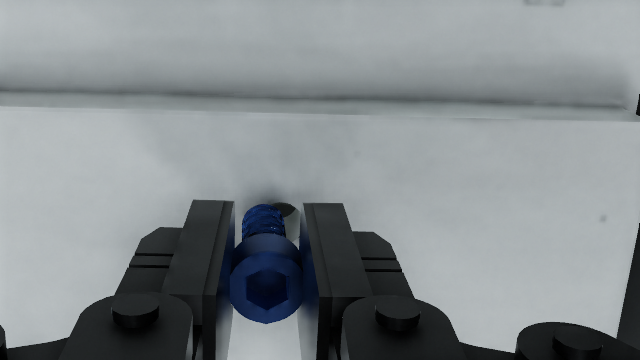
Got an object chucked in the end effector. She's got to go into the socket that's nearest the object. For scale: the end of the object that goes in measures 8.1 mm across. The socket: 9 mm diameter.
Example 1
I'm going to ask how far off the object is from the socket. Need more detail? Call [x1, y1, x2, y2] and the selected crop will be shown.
[160, 160, 320, 320]
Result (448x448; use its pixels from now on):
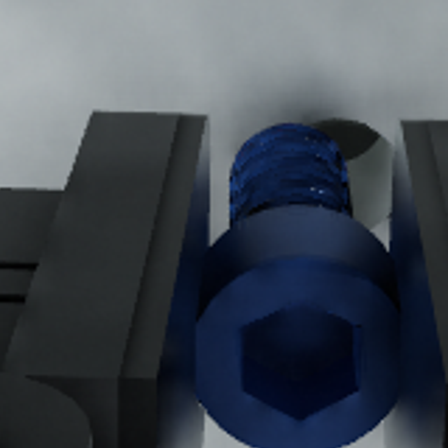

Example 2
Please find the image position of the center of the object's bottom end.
(288, 175)

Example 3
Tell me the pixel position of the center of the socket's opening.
(337, 180)

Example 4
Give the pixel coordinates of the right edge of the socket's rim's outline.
(401, 175)

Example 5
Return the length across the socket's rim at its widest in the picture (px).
127 px

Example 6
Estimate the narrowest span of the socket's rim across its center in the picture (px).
117 px

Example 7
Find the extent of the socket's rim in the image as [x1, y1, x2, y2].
[274, 120, 399, 238]

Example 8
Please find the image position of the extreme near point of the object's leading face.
(284, 119)

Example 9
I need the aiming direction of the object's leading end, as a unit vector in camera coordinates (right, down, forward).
[-0.10, -0.32, 0.94]

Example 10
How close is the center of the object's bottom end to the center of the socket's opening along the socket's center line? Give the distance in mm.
2 mm

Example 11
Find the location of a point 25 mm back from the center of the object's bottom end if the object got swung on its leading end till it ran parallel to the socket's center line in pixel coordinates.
(295, 338)

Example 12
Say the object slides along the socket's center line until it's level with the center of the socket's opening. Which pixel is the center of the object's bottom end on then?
(288, 162)

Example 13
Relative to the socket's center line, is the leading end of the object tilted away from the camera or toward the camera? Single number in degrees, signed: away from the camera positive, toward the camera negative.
0

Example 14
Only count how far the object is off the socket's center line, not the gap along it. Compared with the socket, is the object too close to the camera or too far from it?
Too close

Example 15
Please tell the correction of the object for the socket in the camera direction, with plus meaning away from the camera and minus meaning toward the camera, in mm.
+2 mm

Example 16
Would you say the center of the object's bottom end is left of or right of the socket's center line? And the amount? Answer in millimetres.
Left, 3 mm

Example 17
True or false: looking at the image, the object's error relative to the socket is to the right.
False

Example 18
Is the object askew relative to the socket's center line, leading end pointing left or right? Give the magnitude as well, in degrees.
0 degrees
